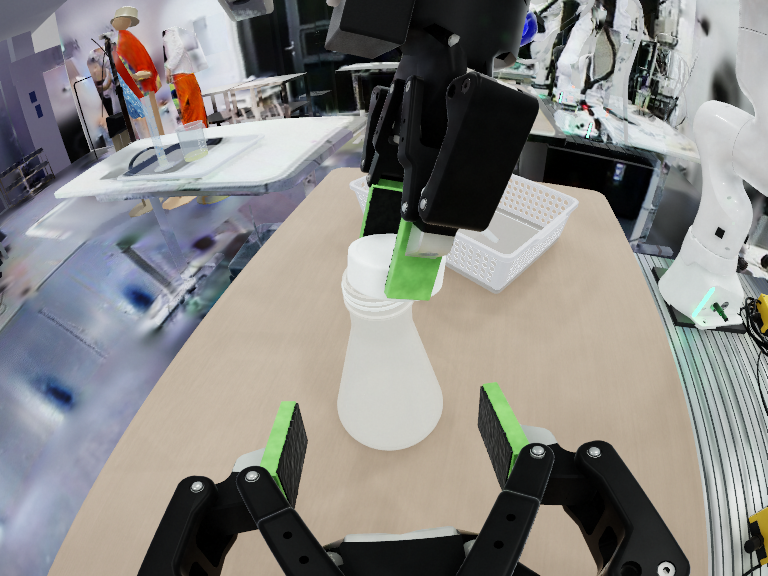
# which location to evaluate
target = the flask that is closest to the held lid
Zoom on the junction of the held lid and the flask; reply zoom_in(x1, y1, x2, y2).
zoom_in(300, 200, 500, 400)
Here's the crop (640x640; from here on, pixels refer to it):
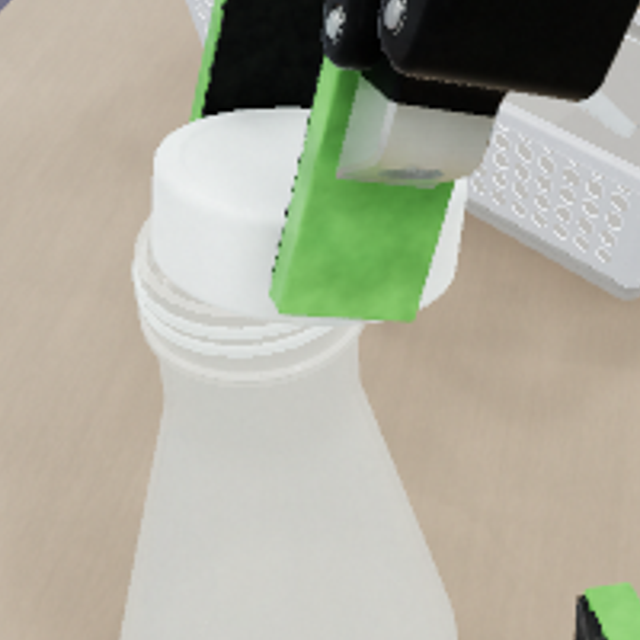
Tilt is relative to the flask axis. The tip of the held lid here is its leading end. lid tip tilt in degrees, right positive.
-7.9
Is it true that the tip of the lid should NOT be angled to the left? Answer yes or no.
yes
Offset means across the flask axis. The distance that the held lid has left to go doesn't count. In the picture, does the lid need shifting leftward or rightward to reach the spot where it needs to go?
It needs shifting leftward.
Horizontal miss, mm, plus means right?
10.2 mm
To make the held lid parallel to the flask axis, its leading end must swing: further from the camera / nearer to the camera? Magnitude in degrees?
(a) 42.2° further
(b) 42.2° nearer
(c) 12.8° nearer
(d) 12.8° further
d
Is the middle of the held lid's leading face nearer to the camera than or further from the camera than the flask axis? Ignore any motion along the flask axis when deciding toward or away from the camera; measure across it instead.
nearer
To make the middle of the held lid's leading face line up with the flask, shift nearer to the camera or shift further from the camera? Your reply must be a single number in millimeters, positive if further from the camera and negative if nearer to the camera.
20.8
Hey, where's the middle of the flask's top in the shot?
x=248, y=238
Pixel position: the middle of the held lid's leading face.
x=303, y=253
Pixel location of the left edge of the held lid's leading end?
x=151, y=246
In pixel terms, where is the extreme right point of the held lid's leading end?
x=452, y=260
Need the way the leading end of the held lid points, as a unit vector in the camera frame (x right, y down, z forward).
[-0.06, 0.88, 0.47]
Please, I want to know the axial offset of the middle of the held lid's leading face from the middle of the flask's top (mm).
12.3
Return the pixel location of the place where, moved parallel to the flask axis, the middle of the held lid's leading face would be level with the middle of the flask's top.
x=306, y=304
